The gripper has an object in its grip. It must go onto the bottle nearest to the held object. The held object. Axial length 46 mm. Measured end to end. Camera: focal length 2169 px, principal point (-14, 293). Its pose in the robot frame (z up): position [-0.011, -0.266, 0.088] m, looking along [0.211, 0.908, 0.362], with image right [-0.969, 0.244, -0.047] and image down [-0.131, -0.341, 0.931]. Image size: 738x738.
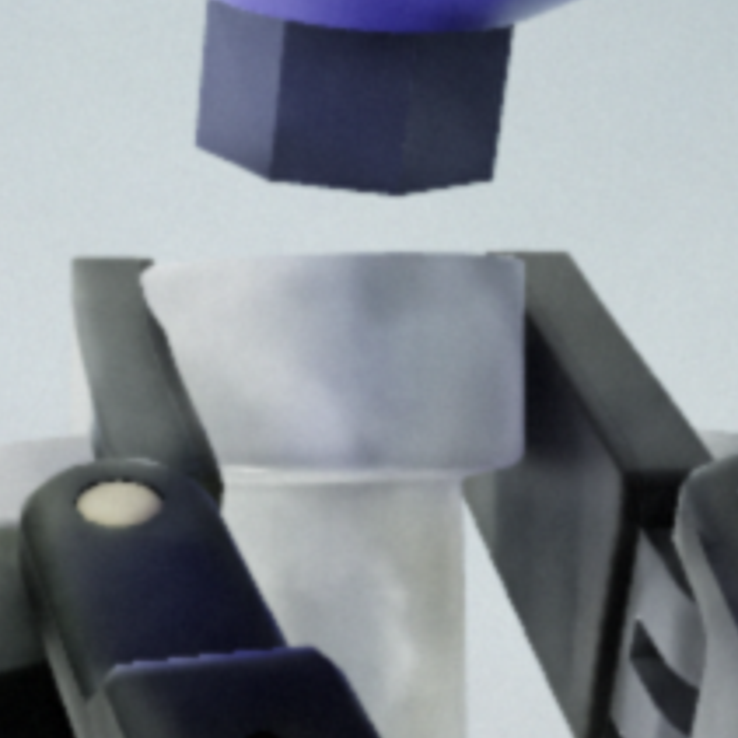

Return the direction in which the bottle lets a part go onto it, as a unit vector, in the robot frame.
[0.00, 0.00, -1.00]

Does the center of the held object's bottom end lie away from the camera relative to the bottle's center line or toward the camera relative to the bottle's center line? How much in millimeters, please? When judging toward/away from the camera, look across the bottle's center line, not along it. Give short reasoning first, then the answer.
Leading end at (330, 265), bottle at (347, 146)
Gap along the axis ≈ 9.4 mm
Pushed straight on, it lands at (343, 147)
Its miss has a component of 1.9 px toward the camera
Scale that way ≈ 3.88 px/mm
Offset = 1.9 / 3.88 = 0.5 mm
=> toward, 0.5 mm

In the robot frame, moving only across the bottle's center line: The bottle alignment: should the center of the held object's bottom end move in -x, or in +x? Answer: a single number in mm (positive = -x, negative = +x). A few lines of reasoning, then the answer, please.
Move right ≈ 0.3 mm, along [-1.00, 0.06, 0.00]
Move away from the camera ≈ 0.5 mm, along [0.06, 1.00, 0.00]
x: 0.3 × -1.0 + 0.5 × 0.06 = -0.3 mm
=> 0.3

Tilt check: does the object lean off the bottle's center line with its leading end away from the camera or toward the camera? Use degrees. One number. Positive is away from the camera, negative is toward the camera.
23

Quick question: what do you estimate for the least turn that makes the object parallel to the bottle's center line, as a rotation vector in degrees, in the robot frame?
[-23, 9, 0]

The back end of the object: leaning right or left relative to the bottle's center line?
right

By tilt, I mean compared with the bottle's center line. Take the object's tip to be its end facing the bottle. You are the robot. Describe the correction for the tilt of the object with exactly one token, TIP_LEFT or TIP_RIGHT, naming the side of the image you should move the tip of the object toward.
TIP_RIGHT

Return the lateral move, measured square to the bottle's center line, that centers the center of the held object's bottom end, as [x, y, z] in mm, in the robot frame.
[-0.3, 0.5, 0.0]
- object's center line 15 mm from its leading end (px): (335, 464)
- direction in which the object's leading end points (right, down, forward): [-0.02, -1.00, 0.05]
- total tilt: 25 deg
